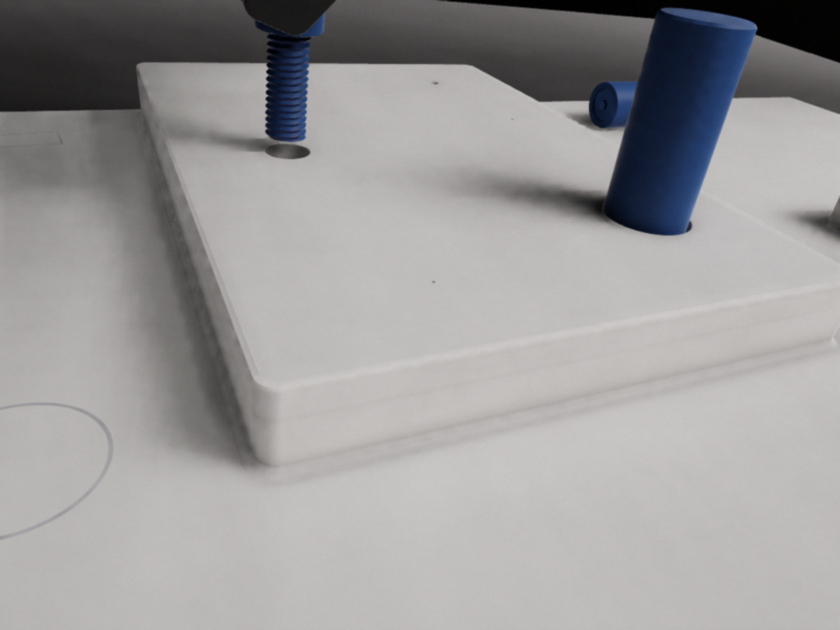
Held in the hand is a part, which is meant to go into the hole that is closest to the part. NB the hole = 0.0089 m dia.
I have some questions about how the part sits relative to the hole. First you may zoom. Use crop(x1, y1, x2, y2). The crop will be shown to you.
crop(190, 30, 360, 200)
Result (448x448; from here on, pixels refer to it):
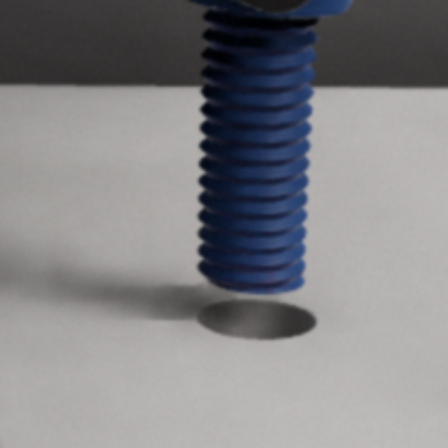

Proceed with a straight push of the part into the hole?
Yes. It's lined up and straight, so guide it straight in.

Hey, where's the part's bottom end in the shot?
(251, 278)

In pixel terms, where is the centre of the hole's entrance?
(256, 317)

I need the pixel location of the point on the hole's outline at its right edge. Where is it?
(315, 320)

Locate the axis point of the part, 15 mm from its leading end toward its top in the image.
(256, 77)

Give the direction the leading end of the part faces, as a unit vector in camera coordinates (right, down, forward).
[-0.13, 0.84, 0.52]

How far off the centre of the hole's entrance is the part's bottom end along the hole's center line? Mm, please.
3.0 mm

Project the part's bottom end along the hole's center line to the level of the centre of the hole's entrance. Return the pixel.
(251, 316)

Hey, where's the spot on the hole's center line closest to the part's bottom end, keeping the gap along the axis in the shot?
(256, 279)
